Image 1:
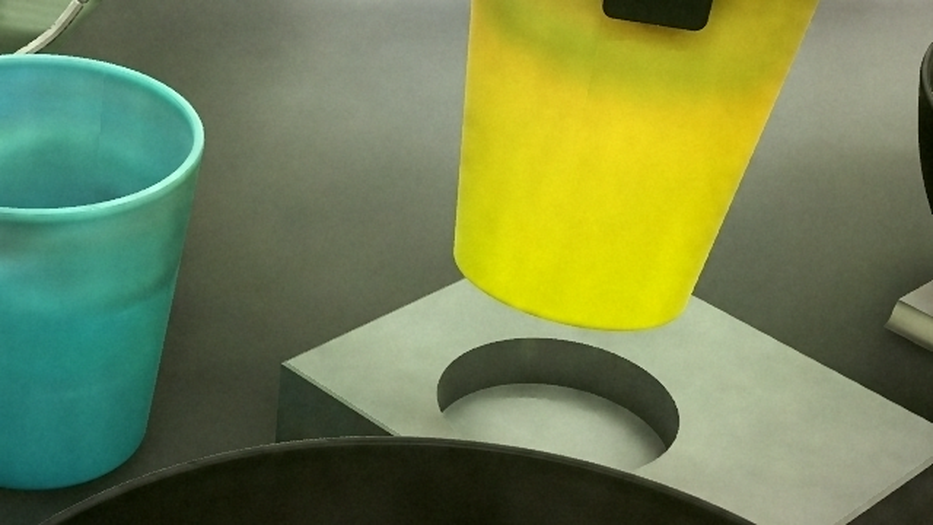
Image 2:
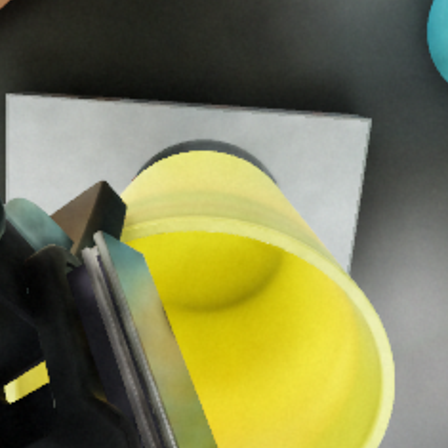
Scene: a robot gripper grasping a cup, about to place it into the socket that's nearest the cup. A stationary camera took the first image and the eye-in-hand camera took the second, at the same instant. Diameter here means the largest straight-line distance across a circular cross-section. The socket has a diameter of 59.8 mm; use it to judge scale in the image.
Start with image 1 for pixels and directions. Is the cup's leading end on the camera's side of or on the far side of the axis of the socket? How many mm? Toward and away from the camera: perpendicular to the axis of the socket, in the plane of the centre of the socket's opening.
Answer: Camera's side, 2.4 mm
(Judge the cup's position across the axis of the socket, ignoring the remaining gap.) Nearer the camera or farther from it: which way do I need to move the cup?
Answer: Farther from it.
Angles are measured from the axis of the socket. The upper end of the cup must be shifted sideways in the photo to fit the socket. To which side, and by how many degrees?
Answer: Left, 4°
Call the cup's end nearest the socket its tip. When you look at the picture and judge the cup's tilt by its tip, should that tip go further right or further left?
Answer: The tip should go further right.
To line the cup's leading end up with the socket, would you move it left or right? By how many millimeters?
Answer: Right, 1.9 mm
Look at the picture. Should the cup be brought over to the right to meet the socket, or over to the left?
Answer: right
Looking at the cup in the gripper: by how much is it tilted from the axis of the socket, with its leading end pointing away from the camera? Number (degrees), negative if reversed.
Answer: -9
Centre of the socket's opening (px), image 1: [558, 404]
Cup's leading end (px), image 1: [568, 281]
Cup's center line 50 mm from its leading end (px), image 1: [616, 80]
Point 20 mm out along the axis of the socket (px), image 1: [568, 334]
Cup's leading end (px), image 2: [202, 234]
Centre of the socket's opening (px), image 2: [203, 220]
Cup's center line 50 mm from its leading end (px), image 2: [200, 311]
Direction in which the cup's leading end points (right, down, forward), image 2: [0.06, -0.43, 0.90]
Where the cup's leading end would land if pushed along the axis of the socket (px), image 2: [204, 212]
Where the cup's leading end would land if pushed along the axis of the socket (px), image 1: [549, 408]
